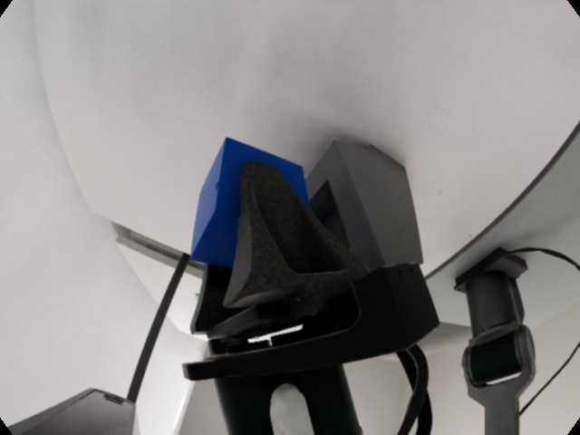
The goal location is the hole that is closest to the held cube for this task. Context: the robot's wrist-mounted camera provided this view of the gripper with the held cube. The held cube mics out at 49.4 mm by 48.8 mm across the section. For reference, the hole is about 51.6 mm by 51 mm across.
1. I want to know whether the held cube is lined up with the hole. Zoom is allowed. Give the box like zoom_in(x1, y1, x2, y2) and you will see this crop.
zoom_in(150, 60, 470, 380)
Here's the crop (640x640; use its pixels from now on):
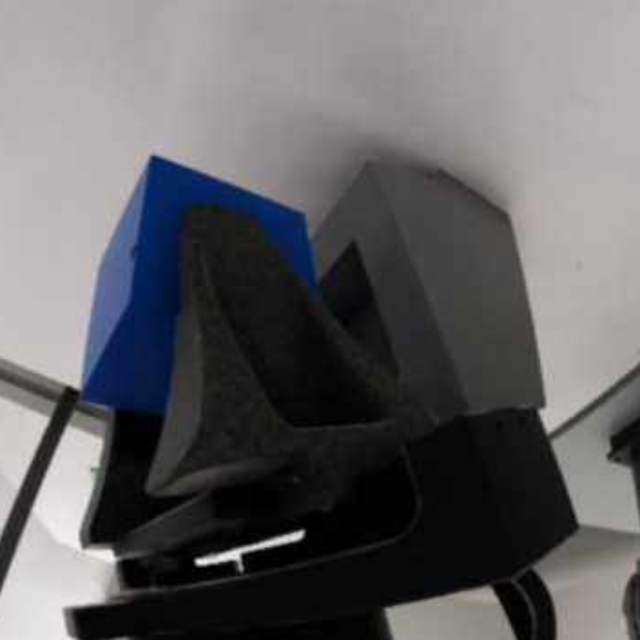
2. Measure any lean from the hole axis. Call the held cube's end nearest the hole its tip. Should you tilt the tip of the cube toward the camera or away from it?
toward
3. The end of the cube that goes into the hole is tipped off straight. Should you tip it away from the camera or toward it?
toward
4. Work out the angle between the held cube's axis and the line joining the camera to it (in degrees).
62°
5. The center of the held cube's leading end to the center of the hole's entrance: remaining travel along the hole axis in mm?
30.7 mm
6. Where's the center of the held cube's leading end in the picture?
(271, 323)
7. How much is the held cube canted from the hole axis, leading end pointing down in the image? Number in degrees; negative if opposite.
10
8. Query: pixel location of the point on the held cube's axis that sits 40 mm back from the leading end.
(143, 287)
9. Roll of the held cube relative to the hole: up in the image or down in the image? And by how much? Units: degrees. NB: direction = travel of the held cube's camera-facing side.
up, 1°
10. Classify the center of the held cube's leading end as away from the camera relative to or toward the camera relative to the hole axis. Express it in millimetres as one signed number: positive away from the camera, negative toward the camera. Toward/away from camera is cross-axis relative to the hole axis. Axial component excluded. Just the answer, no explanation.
-11.0
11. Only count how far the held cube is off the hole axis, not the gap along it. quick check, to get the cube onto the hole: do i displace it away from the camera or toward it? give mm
away from the camera, 11.0 mm
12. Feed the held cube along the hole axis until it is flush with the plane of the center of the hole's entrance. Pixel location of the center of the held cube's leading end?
(354, 330)
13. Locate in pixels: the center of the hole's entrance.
(335, 341)
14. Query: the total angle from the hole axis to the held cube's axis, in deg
10°
